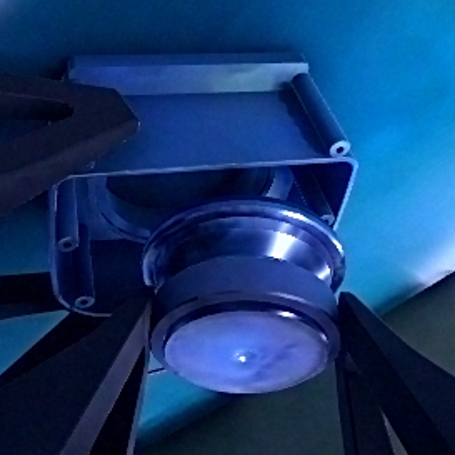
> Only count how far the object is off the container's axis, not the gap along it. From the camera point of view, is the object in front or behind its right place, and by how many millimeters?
Behind, 1.9 mm
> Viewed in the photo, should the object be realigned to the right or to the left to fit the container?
Left
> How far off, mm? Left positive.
-9.4 mm
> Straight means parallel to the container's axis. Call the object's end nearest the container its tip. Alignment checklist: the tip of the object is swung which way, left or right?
right
